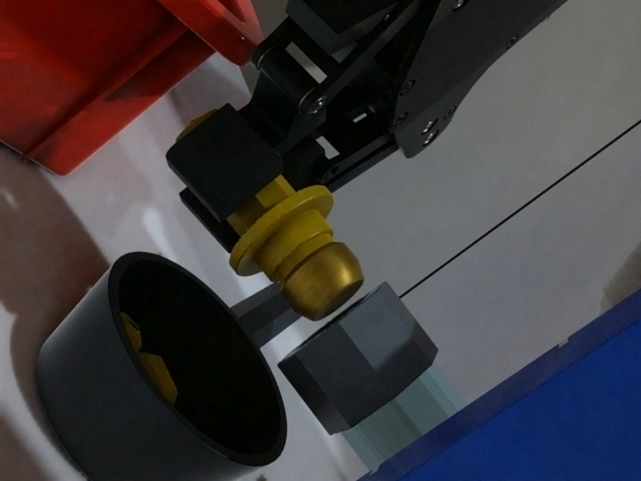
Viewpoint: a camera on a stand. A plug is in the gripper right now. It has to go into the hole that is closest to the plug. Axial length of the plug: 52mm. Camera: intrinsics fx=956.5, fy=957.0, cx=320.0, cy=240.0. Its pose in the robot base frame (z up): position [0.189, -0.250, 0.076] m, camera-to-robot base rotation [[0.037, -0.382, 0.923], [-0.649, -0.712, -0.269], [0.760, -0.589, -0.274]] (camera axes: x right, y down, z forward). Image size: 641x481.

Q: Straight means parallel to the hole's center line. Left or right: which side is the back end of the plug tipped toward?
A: Left

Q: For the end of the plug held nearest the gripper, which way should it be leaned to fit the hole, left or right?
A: right

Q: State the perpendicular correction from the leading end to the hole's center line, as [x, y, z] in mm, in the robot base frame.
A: [4.2, -1.4, -5.9]

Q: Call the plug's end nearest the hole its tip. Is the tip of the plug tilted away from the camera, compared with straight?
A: No

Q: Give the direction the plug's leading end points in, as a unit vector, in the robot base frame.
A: [-0.50, -0.86, 0.10]

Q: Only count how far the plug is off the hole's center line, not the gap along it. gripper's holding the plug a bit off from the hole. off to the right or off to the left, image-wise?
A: to the right

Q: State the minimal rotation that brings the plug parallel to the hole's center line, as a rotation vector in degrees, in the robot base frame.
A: [6, -2, 12]

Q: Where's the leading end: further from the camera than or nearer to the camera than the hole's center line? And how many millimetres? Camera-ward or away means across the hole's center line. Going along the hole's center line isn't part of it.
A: Can't tell exactly from this view: probably between 17.0 mm nearer and 6.0 mm further. I'd look again from closer, or from another side.

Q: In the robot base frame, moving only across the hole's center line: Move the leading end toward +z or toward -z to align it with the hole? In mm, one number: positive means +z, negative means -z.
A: -5.9

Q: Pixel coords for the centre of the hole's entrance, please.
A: [331, 322]

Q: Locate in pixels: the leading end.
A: [338, 300]

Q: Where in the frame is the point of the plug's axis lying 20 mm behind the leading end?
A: [283, 233]

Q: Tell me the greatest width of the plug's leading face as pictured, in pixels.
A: 72

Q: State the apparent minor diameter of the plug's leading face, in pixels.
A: 14

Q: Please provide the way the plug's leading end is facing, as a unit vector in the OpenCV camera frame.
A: [0.62, 0.74, -0.26]

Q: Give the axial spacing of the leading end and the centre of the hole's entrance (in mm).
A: 3.1

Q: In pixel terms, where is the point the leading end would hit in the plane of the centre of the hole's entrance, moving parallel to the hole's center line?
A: [347, 311]

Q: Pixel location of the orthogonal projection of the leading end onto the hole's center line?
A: [323, 311]

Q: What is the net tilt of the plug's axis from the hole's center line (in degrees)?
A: 13
